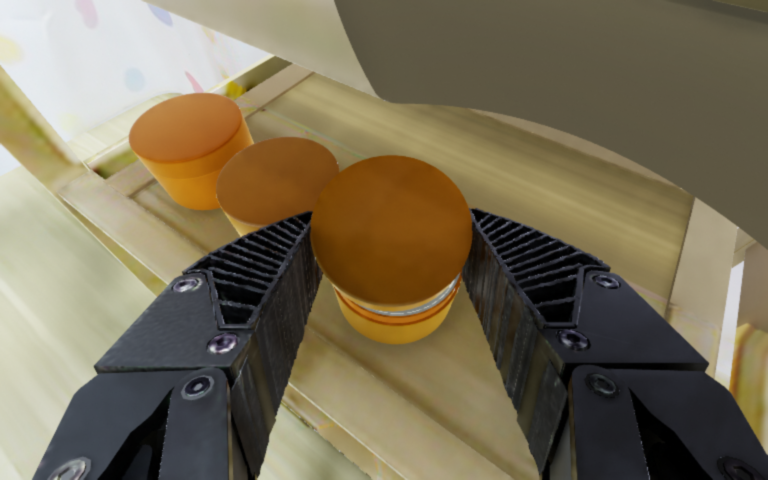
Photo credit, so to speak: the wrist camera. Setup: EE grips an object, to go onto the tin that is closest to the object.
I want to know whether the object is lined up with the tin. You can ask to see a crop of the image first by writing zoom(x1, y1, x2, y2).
zoom(240, 130, 510, 400)
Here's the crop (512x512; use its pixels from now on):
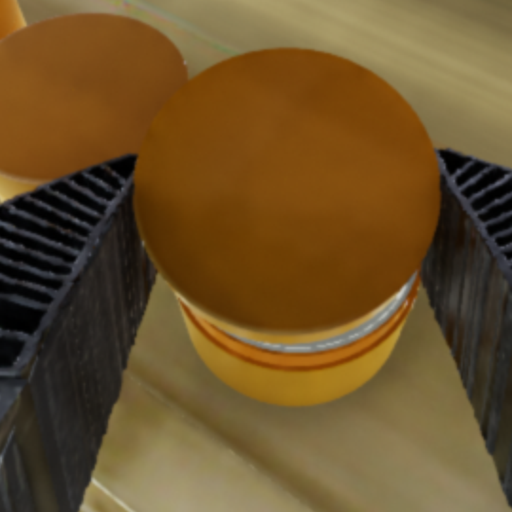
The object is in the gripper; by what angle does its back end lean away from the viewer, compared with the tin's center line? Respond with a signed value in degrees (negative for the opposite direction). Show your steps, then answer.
If it were straight, the object would be seen about 35° from end-on
It's seen about 20° from end-on
Its back end leans 35 - 20 = 15° toward the viewer, so its leading end points away from the viewer
So: -15
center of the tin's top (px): (296, 233)
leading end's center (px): (286, 201)
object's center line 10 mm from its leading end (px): (286, 181)
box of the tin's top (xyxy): [169, 137, 422, 353]
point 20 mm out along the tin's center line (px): (298, 172)
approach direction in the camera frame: [0.01, 0.56, 0.83]
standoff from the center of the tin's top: 11.1 mm
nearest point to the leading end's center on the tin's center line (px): (297, 201)
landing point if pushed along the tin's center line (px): (285, 233)
